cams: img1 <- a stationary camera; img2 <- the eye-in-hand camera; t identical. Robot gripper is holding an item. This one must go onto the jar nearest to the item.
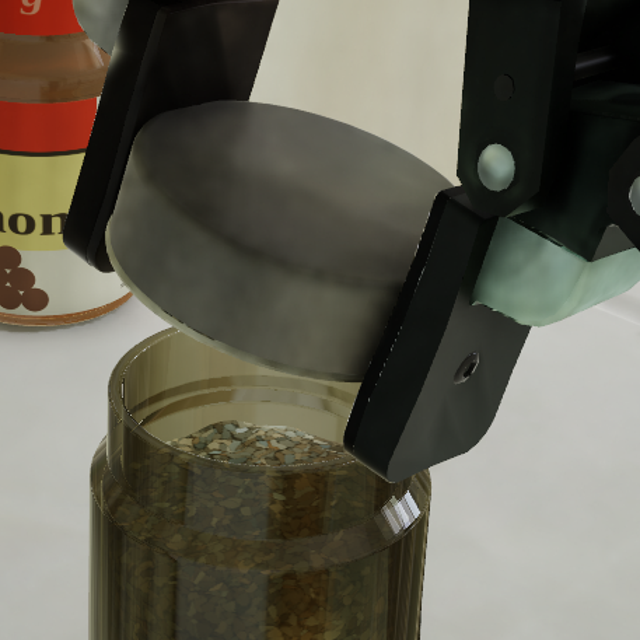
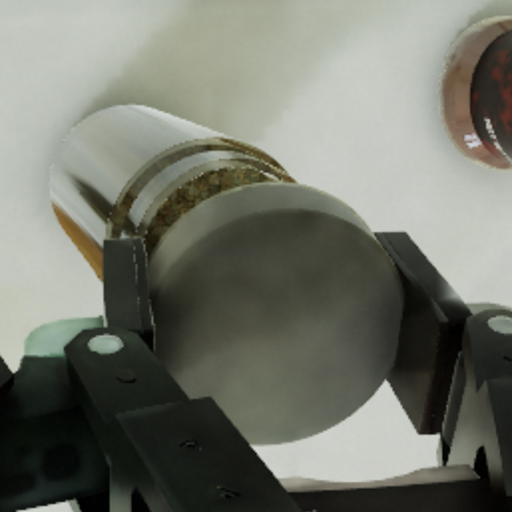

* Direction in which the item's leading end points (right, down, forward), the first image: [-0.28, 0.84, 0.47]
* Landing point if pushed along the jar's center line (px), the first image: (277, 371)
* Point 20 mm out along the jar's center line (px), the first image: (271, 244)
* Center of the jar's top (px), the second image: (231, 260)
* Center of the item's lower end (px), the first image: (282, 280)
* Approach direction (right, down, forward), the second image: [-0.19, -0.16, 0.97]
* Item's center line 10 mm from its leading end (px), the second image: (275, 327)
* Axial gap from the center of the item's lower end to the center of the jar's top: 13 mm
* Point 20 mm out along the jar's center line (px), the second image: (271, 290)
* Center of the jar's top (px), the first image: (264, 387)
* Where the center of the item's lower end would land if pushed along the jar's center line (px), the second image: (239, 281)
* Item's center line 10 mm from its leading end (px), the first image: (304, 211)
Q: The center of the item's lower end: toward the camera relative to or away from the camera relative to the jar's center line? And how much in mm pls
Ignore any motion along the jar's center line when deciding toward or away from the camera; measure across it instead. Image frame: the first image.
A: Away, 4 mm
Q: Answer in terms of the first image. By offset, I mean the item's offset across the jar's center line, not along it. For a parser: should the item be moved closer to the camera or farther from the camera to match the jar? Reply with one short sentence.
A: It should be moved closer to the camera.
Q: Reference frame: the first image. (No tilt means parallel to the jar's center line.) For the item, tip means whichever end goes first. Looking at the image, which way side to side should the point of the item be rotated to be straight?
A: Right
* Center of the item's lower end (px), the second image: (264, 301)
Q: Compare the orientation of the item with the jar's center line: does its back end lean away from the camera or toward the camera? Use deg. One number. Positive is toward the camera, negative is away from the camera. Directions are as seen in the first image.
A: 1
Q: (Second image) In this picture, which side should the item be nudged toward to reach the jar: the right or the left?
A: It should be nudged toward the left.
